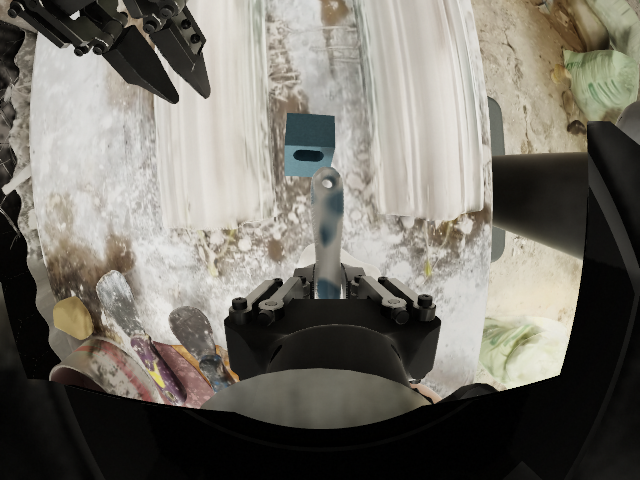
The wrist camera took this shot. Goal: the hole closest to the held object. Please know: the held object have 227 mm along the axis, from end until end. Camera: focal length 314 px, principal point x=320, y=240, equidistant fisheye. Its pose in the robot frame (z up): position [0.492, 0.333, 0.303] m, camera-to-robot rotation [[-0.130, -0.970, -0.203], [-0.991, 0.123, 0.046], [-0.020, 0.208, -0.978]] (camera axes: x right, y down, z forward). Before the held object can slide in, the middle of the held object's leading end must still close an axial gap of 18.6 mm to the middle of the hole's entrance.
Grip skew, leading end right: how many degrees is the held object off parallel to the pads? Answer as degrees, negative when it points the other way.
0

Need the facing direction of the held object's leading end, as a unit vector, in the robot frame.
[0.91, -0.09, -0.40]

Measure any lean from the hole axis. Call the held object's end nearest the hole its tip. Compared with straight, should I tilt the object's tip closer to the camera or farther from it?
Farther from the camera.

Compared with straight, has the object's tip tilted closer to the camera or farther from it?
Closer to the camera.

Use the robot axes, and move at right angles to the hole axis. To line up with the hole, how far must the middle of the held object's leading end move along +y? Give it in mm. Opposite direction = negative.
16.2

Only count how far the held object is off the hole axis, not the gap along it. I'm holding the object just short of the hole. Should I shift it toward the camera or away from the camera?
I should shift it away from the camera.

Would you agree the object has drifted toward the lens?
Yes

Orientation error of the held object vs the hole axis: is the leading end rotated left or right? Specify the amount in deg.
Left, 1°

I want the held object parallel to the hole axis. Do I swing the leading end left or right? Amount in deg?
Right, 1°

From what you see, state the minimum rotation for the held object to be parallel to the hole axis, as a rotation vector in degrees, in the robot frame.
[0, 8, -1]
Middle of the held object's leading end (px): x=327, y=167
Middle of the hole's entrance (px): x=308, y=155
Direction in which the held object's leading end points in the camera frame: [-0.02, -0.98, 0.20]
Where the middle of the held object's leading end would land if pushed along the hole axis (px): x=326, y=148
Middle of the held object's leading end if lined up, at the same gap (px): x=307, y=174
